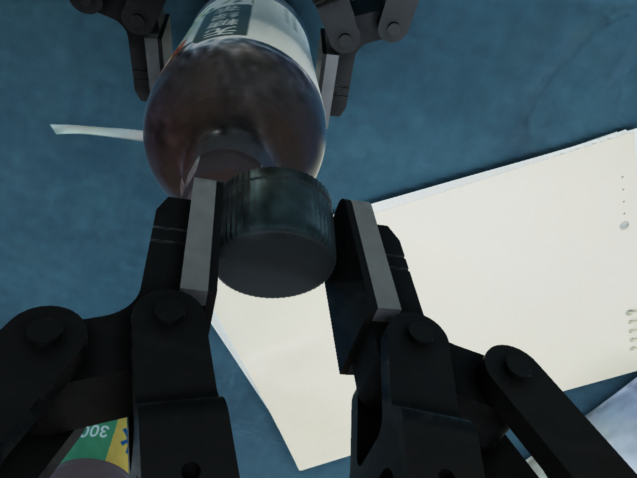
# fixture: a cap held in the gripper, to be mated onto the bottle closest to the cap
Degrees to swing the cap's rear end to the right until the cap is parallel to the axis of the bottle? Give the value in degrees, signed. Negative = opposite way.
-3
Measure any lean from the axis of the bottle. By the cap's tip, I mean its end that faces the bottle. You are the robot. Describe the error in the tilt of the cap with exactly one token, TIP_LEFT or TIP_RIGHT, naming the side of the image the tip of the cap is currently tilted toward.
TIP_LEFT
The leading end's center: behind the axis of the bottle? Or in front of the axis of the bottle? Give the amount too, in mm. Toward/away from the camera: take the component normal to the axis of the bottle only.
8.4 mm in front
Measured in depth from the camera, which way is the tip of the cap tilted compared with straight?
Toward the camera
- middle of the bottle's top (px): [225, 202]
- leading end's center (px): [273, 207]
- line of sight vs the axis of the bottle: 28°
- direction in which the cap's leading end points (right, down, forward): [-0.06, -0.79, 0.61]
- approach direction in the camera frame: [-0.06, -0.52, 0.85]
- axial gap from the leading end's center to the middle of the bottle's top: 15.6 mm
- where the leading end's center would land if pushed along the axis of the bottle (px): [274, 180]
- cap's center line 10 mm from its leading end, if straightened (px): [273, 226]
